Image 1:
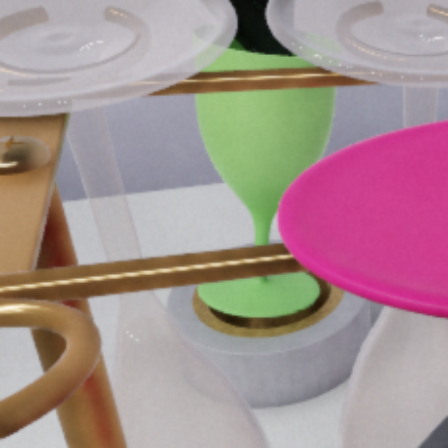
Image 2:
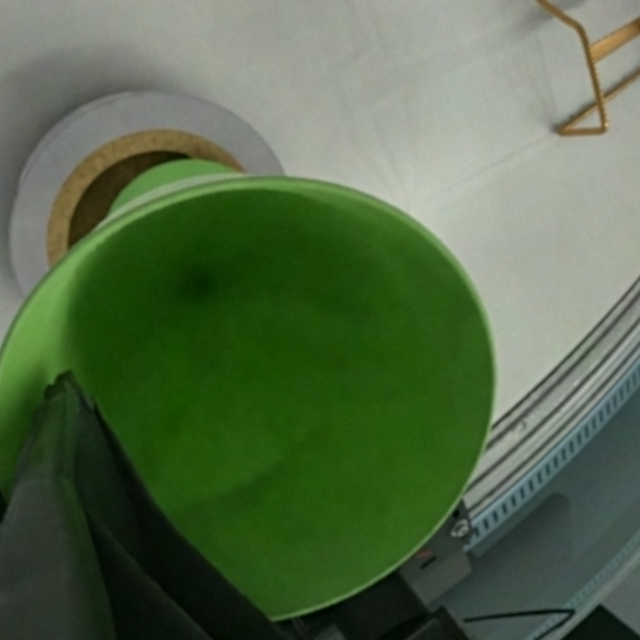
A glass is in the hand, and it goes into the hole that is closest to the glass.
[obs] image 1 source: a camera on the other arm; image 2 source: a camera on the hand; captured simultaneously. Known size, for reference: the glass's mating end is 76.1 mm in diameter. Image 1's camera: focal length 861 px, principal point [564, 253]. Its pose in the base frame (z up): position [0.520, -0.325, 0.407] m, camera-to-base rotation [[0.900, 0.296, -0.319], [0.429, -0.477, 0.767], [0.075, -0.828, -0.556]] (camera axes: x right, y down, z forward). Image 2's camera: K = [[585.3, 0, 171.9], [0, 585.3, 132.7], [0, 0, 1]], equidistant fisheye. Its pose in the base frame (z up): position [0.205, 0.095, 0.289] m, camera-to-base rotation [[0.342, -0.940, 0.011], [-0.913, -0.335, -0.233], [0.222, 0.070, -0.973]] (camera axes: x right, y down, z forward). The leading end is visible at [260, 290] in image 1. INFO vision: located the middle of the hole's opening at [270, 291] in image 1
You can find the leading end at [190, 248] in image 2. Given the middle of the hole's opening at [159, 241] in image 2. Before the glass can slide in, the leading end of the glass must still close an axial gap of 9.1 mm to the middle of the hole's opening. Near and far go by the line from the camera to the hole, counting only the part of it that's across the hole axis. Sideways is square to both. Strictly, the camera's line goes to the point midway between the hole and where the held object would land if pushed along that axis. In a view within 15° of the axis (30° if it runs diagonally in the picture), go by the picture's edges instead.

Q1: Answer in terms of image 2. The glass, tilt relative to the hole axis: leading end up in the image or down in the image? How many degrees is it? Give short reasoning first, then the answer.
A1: Leading end at [190, 248]
50 mm back along its center line: [200, 275]
If it were straight, that would be at [227, 285]
The difference has a component of 11.5 px up in the image
At about 2.74 px/mm, that's 11.5 / 2.74 = 4.2 mm
Its back end leans asin(4.2 / 50) = 5° that way, so its leading end points down in the image
Final answer: 5° down
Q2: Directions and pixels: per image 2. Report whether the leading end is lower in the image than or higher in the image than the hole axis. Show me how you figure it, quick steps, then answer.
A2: Leading end at [190, 248], hole at [159, 241]
Gap along the axis ≈ 9.1 mm
Pushed straight in, it lands at [185, 243]
Its miss has a component of 3.1 px down in the image
Scale that way ≈ 2.2 px/mm
Offset = 3.1 / 2.2 = 1.4 mm
Final answer: lower
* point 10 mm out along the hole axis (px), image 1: [268, 279]
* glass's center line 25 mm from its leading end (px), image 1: [261, 256]
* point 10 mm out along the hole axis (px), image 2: [164, 247]
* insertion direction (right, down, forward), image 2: [-0.22, -0.07, 0.97]
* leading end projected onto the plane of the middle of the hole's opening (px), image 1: [261, 301]
